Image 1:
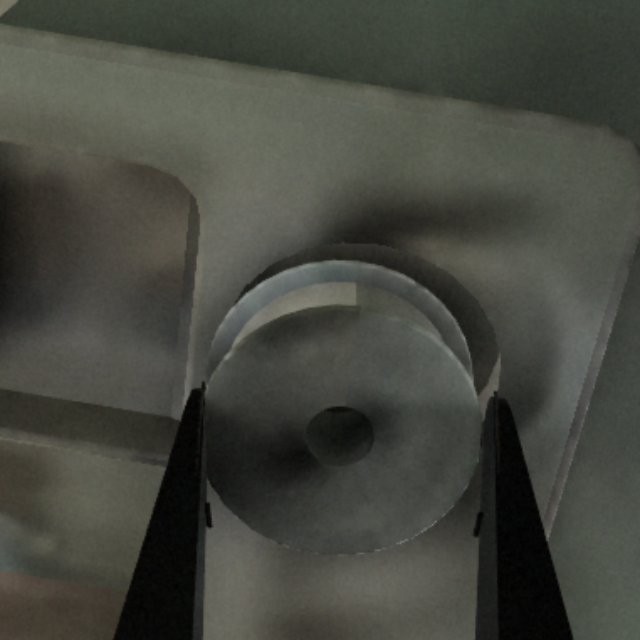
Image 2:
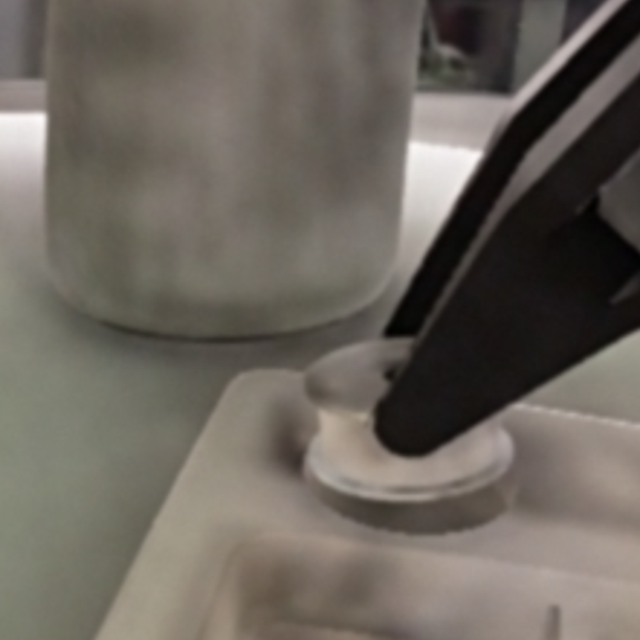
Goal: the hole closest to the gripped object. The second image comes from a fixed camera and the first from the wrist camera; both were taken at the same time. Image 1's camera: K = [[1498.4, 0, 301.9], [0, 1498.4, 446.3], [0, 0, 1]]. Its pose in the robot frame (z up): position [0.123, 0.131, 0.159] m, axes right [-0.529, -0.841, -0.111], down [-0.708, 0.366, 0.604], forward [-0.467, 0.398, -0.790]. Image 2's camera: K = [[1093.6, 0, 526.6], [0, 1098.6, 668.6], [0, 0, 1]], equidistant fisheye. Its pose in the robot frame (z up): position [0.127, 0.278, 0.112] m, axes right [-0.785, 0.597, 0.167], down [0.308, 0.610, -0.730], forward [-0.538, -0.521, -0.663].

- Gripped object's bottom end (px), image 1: (338, 382)
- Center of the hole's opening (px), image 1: (358, 366)
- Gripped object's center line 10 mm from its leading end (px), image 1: (339, 434)
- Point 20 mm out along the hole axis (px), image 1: (339, 494)
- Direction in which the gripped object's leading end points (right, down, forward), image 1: [0.01, -0.50, 0.86]
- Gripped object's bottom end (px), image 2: (410, 453)
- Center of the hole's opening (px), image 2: (411, 471)
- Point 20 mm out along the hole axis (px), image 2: (429, 329)
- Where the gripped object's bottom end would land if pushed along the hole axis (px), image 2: (407, 478)
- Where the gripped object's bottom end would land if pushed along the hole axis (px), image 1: (342, 361)

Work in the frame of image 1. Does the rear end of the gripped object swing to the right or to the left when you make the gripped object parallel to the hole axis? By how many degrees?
Left, 5 degrees

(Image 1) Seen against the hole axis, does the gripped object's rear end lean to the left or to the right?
Right

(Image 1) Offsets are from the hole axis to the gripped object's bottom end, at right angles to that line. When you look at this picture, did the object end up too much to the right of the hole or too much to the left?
left

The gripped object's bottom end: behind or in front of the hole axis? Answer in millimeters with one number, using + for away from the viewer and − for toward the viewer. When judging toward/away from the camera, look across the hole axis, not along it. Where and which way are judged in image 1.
0

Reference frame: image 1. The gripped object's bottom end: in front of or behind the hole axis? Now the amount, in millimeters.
0 mm

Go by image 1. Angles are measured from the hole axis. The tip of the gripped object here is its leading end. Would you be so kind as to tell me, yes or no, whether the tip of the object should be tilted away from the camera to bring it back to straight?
No

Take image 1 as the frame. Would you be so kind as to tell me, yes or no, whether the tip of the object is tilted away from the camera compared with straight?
Yes
